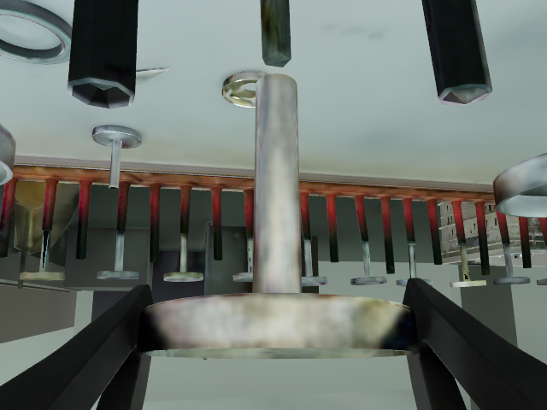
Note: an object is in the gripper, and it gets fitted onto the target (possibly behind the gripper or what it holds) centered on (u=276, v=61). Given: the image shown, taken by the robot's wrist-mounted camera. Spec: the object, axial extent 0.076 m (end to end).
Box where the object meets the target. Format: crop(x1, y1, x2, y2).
crop(160, 20, 360, 220)
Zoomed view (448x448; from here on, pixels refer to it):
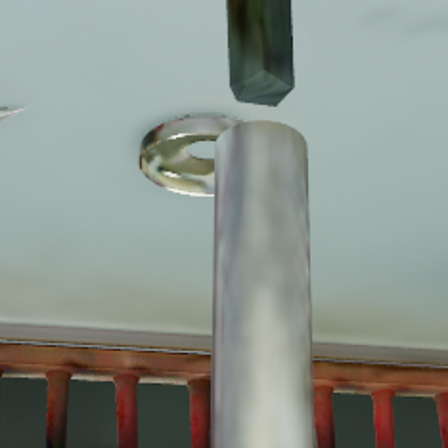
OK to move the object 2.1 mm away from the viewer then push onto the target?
No. Swing the object's tail end 8° away from the viewer, pivoting on its leading end. Then make that move, and guide it straight on.
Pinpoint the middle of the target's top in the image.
(261, 93)
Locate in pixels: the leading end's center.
(261, 149)
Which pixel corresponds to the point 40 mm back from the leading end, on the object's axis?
(262, 430)
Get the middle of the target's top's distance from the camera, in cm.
14.5 cm
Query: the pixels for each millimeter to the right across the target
7.3
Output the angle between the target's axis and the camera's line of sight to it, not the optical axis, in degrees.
60°
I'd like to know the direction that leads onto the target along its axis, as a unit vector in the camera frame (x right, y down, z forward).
[0.00, -0.98, 0.22]
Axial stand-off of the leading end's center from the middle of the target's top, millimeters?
9.5 mm
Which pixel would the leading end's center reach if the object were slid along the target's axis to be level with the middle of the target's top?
(260, 85)
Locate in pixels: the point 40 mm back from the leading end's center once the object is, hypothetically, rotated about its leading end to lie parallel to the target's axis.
(262, 442)
